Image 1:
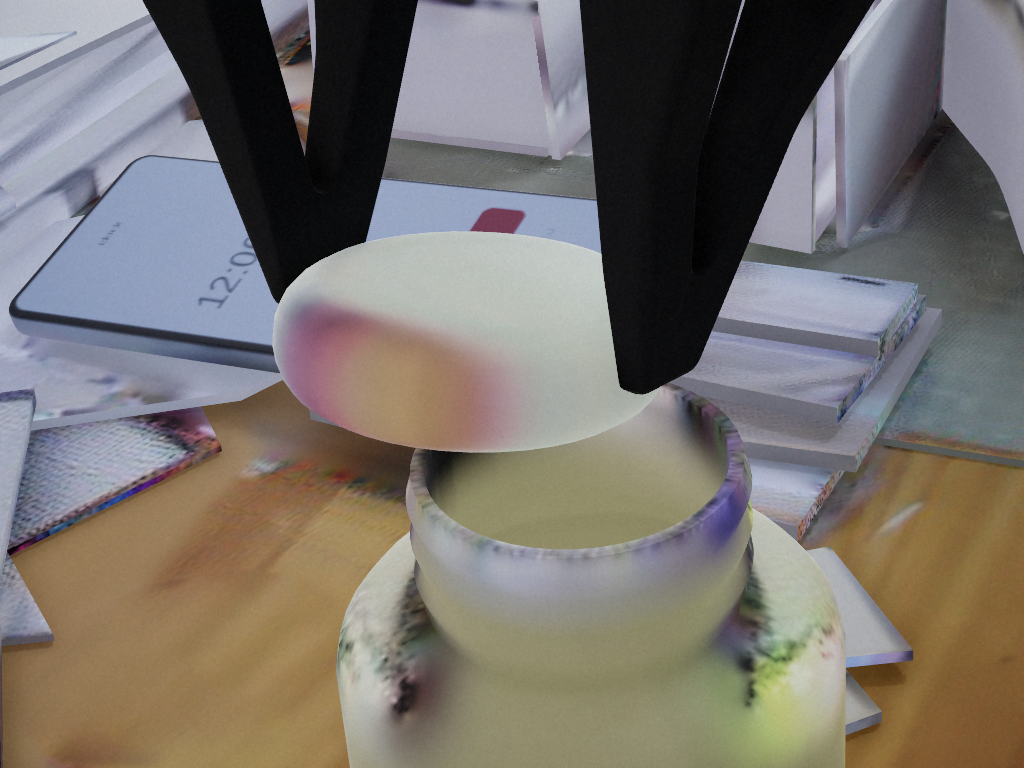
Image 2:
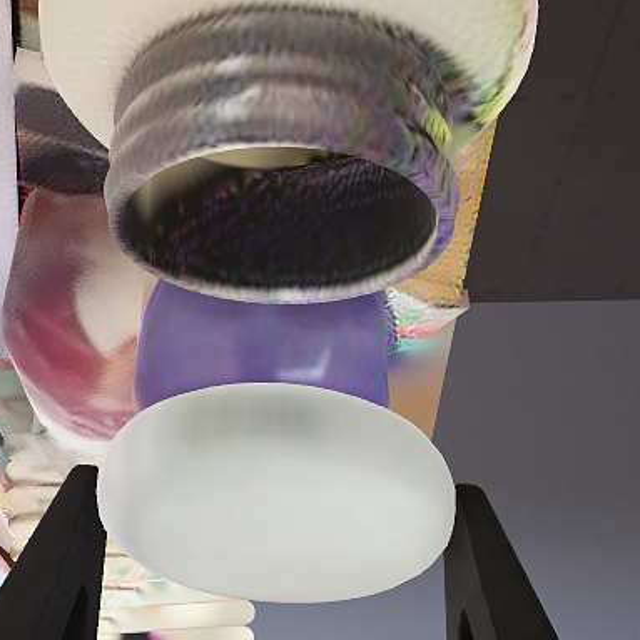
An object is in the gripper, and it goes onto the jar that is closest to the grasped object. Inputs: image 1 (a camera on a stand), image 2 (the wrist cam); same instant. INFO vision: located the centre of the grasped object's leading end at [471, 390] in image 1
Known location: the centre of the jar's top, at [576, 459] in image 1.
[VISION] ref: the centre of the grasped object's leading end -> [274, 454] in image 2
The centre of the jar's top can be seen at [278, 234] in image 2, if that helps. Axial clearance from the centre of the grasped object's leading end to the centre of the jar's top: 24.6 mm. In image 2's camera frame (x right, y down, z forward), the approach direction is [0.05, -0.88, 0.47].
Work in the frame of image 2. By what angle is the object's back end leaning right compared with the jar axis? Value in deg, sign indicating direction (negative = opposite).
-1
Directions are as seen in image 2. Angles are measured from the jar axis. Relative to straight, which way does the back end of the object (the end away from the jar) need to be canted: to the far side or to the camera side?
Far side
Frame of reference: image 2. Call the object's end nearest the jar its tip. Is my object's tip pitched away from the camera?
Yes.
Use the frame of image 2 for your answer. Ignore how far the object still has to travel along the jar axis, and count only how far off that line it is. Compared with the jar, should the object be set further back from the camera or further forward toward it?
Further forward
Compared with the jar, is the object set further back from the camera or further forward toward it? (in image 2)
Further back
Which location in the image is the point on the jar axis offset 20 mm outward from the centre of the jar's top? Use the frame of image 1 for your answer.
[568, 337]
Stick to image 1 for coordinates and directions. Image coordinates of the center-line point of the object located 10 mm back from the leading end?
[473, 317]
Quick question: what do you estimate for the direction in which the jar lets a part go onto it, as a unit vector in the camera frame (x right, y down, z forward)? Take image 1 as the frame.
[0.07, 0.85, 0.52]
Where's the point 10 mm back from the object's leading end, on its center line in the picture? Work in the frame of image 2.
[272, 519]
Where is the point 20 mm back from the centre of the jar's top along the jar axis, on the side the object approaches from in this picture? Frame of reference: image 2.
[275, 372]
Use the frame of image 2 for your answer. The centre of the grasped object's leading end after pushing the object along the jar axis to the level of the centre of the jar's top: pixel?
[277, 303]
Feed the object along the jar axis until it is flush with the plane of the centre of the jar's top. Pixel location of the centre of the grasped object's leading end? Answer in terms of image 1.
[487, 546]
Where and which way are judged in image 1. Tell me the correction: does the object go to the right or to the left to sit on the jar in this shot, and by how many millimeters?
To the right, 13.3 millimeters
